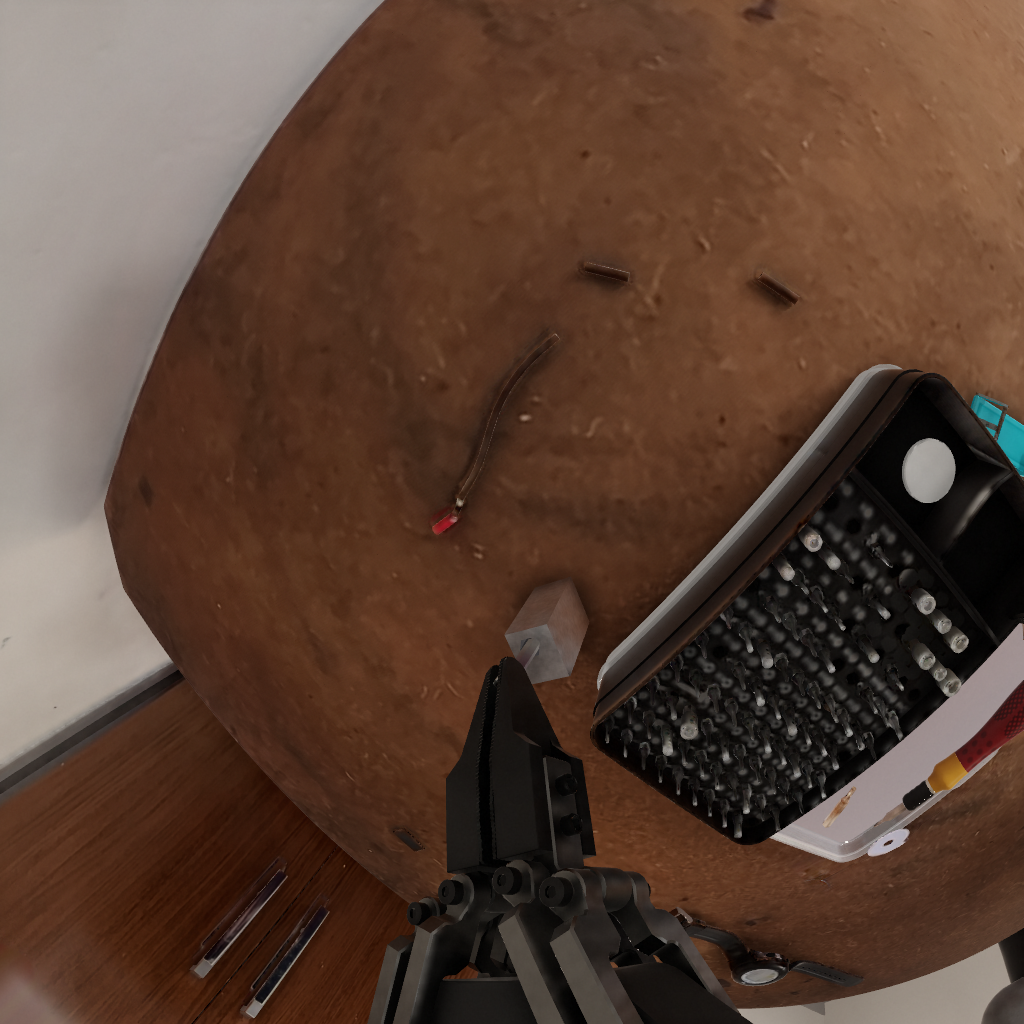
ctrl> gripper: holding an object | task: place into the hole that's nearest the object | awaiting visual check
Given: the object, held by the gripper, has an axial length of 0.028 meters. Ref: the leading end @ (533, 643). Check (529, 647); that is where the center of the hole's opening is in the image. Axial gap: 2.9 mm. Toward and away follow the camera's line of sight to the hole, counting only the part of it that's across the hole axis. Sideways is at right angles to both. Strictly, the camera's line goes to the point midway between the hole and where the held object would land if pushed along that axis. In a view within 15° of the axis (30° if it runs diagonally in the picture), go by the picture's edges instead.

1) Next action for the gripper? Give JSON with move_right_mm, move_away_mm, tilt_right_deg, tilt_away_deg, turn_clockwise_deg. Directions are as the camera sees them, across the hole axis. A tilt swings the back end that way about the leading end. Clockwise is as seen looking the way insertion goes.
{"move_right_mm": -0.5, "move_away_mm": 4.1, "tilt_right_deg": 3, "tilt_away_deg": 0, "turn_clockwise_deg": 0}

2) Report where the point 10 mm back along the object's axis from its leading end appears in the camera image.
(524, 658)

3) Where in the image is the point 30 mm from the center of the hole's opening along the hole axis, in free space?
(502, 697)

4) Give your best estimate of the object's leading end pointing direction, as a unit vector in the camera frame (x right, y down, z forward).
[0.34, -0.23, 0.91]

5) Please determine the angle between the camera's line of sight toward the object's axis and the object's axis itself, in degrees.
33°

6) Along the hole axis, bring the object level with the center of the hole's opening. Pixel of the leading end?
(536, 639)

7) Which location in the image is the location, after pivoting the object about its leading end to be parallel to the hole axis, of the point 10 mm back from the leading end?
(525, 659)
